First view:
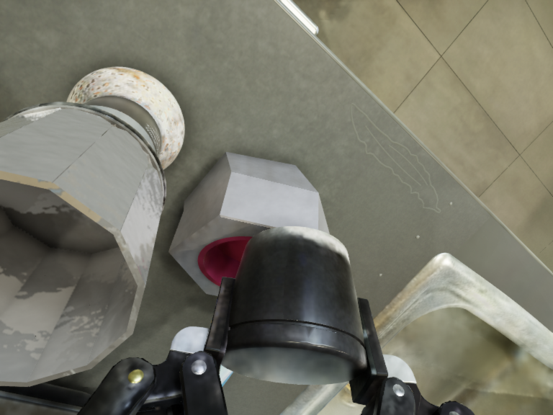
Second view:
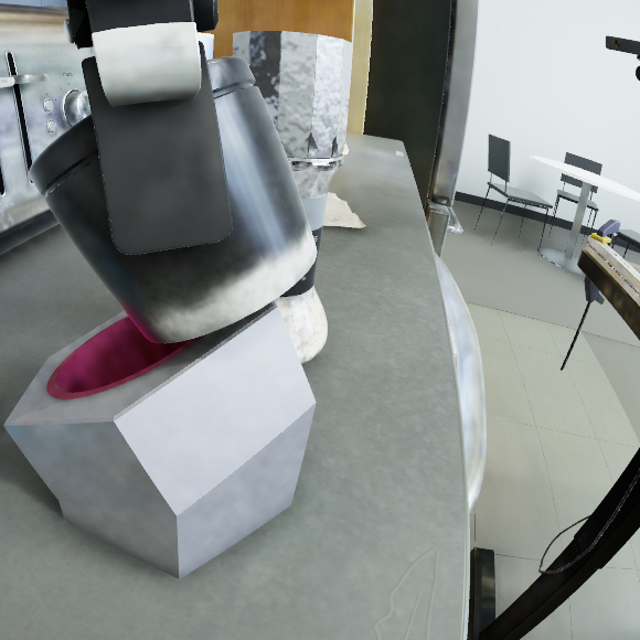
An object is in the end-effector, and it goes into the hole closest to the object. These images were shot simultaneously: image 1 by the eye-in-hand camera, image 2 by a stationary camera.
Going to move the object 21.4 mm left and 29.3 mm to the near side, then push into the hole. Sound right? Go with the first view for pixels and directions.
Not yet. That move goes the wrong way. Swing the object's back end 3 degrees to the near side, pivoting on its leading end. Move the object 21.4 mm left and 29.3 mm to the far side. Then push it straight in.
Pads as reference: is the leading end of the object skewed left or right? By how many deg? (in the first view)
1 degree right
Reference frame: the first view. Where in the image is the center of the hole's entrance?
[253, 270]
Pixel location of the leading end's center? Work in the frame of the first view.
[295, 255]
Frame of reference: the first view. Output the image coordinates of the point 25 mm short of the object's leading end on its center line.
[292, 303]
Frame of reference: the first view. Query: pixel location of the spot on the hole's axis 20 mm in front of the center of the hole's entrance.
[248, 303]
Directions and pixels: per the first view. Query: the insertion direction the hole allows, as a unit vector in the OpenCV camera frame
[0.09, -0.74, 0.67]
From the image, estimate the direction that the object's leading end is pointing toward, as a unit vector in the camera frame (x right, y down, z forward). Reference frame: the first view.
[0.10, -0.77, 0.63]
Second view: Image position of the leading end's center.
[229, 290]
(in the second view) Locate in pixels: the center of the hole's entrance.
[135, 337]
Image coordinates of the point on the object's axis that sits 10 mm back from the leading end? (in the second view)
[212, 256]
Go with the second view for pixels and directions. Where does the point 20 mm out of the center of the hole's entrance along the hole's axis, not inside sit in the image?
[105, 280]
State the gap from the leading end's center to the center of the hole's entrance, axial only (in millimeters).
6.1
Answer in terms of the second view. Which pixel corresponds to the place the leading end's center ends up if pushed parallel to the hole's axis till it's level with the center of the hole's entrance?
[238, 310]
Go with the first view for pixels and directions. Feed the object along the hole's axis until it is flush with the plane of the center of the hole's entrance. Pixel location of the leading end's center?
[296, 244]
